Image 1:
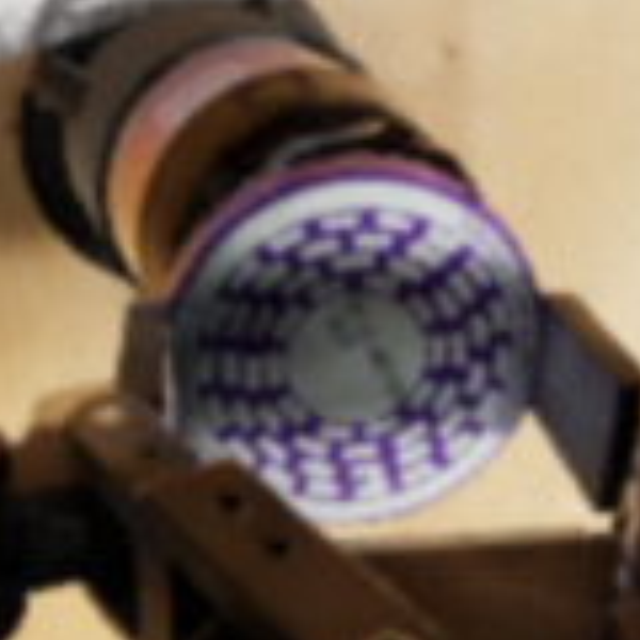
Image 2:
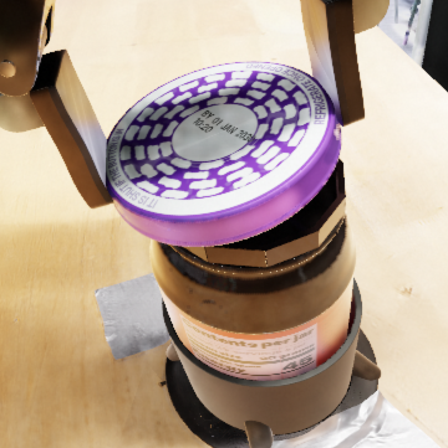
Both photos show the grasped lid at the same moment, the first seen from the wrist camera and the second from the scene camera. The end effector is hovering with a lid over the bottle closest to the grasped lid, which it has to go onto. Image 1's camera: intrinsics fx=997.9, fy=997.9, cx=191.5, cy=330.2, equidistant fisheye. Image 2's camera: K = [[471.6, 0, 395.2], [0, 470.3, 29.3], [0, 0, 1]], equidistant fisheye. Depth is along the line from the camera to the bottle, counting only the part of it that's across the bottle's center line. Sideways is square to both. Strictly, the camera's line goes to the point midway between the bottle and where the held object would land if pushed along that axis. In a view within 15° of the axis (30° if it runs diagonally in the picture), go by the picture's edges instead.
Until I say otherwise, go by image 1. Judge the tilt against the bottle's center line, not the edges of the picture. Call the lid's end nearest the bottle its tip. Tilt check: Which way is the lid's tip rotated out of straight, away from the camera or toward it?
The tip is rotated 9° away from the camera.

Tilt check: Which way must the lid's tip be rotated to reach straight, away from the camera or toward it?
The tip must be rotated 9° toward the camera.

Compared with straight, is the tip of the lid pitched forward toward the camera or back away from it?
The tip is pitched back away from the camera.

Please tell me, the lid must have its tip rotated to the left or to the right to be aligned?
To the left.

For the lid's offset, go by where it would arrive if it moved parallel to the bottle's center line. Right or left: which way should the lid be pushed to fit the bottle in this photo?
It should be pushed to the right.

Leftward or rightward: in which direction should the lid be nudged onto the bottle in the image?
Rightward

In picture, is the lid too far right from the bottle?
No
